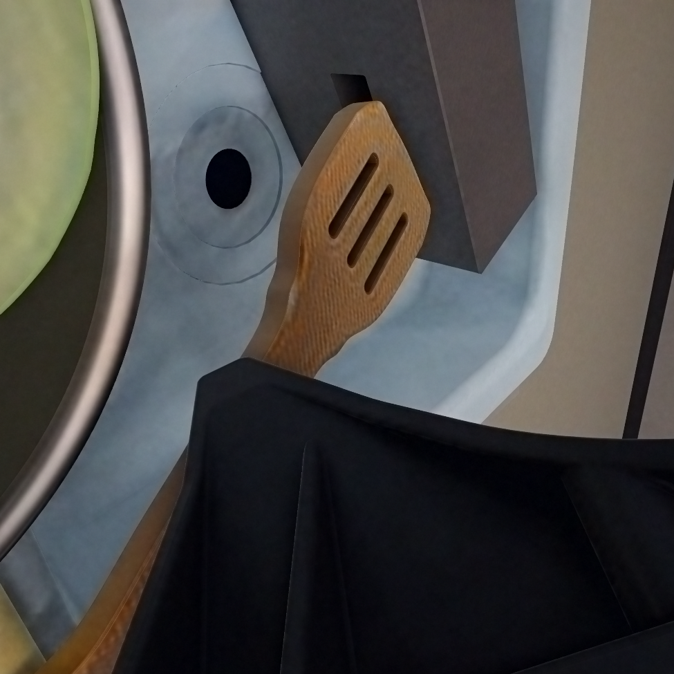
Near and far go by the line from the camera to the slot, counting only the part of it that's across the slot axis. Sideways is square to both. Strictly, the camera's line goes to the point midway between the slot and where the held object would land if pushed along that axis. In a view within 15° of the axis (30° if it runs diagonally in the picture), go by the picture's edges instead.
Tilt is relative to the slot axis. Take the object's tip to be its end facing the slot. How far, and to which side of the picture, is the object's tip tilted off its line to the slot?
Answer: 9° to the left
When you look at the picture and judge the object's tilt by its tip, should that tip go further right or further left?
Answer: The tip should go further right.
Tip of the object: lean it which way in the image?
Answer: Right
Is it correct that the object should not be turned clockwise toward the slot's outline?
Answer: No
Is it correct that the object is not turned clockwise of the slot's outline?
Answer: Yes
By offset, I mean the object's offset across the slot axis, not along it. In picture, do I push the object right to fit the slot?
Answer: No
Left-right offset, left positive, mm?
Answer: -6.6 mm
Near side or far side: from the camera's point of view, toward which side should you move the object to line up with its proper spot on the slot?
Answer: Far side
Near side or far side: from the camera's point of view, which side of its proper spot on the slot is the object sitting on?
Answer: Near side
